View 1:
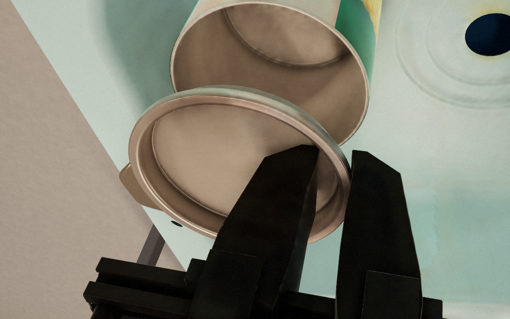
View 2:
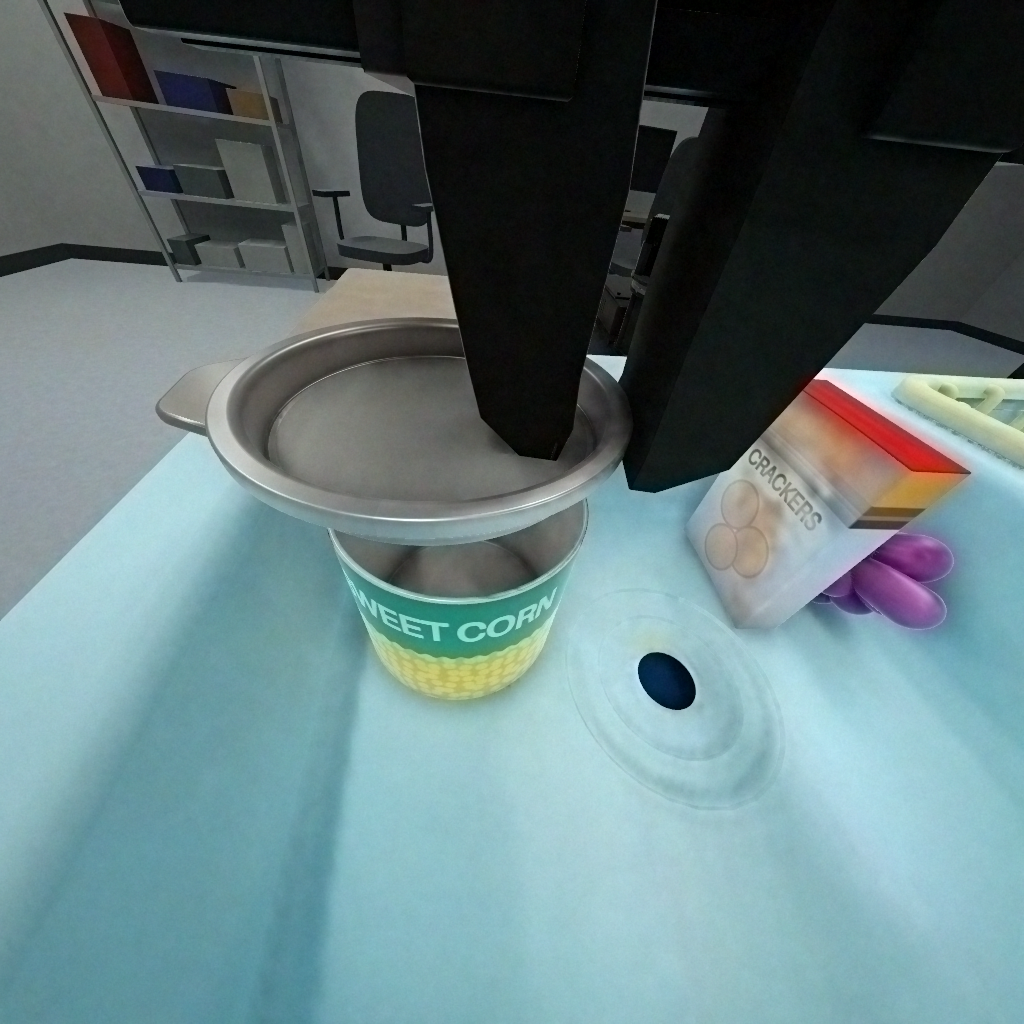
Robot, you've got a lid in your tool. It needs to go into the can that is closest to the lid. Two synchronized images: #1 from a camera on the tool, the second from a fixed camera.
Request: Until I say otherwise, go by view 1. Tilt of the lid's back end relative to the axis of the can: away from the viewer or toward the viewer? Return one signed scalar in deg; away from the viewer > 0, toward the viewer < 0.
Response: 1
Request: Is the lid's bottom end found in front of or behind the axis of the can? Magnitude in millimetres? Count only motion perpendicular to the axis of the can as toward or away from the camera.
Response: behind, 8.1 mm
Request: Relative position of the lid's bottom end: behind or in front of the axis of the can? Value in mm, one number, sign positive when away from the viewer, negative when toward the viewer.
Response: 8.1
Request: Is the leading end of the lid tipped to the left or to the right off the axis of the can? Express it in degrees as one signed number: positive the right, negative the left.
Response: 0
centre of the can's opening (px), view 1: [266, 91]
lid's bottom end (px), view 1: [244, 159]
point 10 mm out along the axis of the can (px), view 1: [259, 113]
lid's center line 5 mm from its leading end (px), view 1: [240, 173]
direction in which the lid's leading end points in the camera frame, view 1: [0.23, -0.72, 0.66]
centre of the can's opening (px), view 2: [463, 490]
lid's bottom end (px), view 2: [442, 428]
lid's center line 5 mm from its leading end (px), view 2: [441, 402]
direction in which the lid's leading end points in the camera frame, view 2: [-0.09, 0.70, 0.71]
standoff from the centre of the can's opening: 21.2 mm
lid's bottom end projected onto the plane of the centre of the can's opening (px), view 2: [446, 512]
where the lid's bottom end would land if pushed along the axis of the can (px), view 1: [261, 110]
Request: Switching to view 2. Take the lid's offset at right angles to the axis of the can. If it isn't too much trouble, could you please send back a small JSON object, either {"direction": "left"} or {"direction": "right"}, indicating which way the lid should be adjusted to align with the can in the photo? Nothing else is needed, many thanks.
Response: {"direction": "right"}
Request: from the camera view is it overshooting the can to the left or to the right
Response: to the left
